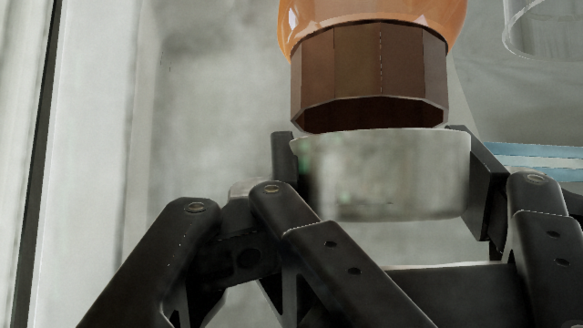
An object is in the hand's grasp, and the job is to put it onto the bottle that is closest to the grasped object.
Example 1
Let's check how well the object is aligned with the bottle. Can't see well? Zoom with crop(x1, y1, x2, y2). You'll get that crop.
crop(240, 8, 560, 328)
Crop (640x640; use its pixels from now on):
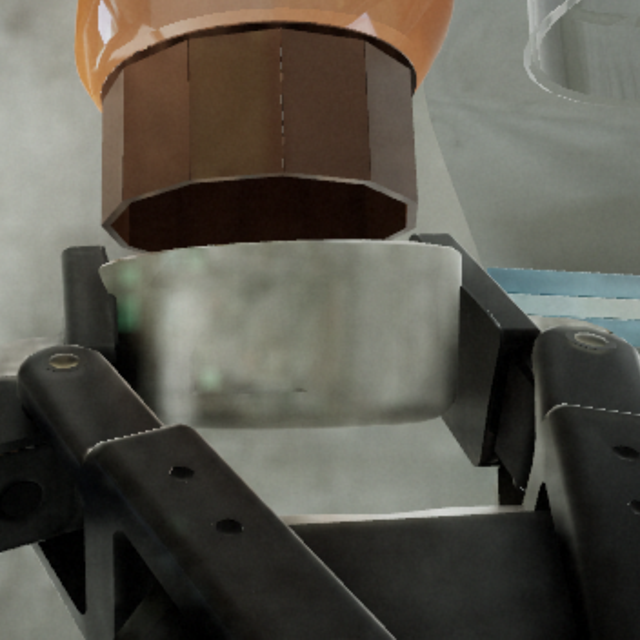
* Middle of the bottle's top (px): (256, 227)
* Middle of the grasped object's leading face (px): (274, 263)
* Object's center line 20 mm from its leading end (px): (278, 394)
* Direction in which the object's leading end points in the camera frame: [-0.02, -1.00, 0.06]
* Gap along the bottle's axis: 5.1 mm
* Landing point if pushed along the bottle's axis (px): (273, 231)
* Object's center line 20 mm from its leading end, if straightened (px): (277, 393)
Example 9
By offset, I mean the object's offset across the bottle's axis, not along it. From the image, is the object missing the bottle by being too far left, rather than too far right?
No
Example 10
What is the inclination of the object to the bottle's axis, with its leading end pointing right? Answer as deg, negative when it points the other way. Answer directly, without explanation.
-0.6
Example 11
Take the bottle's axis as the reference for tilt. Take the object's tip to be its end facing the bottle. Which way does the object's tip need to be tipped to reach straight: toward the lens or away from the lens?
Away from the lens, by 8.3°.
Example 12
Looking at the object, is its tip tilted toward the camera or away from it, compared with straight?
toward
